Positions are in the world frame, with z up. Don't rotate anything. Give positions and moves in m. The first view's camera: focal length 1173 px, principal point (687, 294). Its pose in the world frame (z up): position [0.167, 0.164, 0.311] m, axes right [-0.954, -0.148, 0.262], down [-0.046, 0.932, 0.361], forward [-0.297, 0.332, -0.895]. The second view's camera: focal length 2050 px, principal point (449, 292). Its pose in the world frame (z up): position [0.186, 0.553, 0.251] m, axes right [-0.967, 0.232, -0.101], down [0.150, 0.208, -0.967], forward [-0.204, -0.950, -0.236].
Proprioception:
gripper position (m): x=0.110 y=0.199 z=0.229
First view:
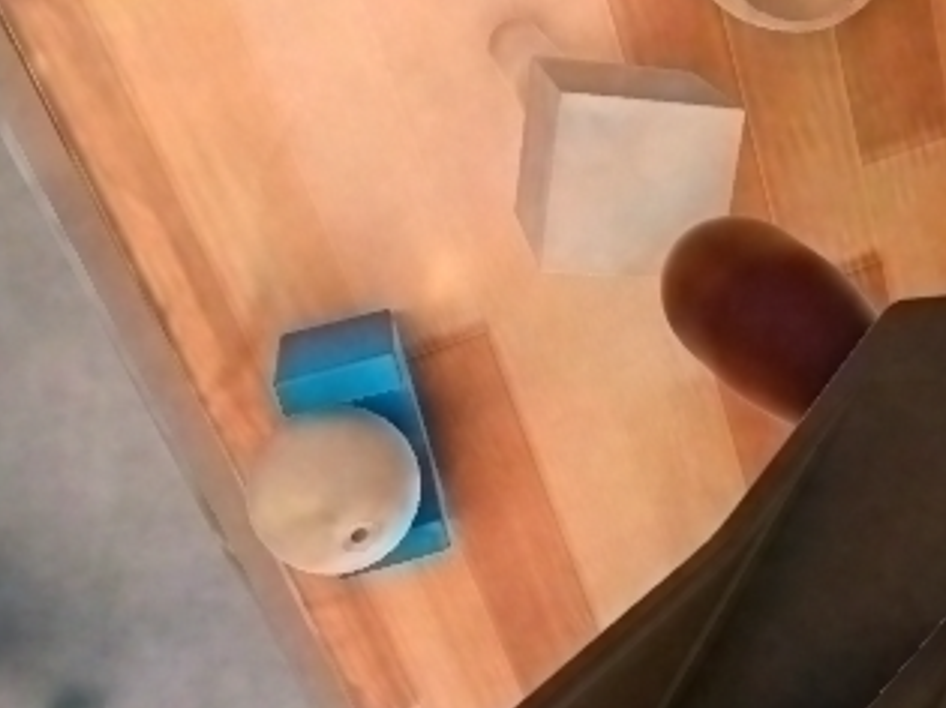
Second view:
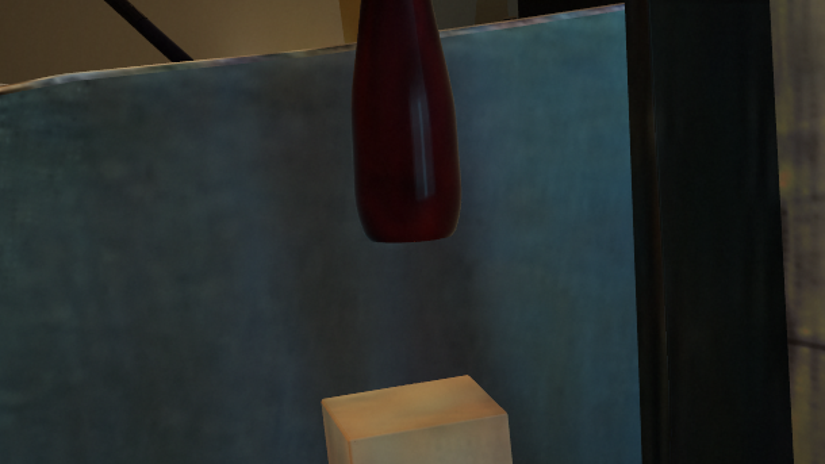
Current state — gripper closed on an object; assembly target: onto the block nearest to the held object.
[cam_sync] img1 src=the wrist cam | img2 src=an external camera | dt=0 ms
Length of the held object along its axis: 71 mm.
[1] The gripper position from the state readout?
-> x=0.110 y=0.199 z=0.229
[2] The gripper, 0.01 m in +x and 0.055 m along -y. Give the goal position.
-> x=0.120 y=0.144 z=0.229
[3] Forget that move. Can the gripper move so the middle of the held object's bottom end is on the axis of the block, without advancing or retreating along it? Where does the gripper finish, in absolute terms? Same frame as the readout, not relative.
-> x=0.113 y=0.197 z=0.229
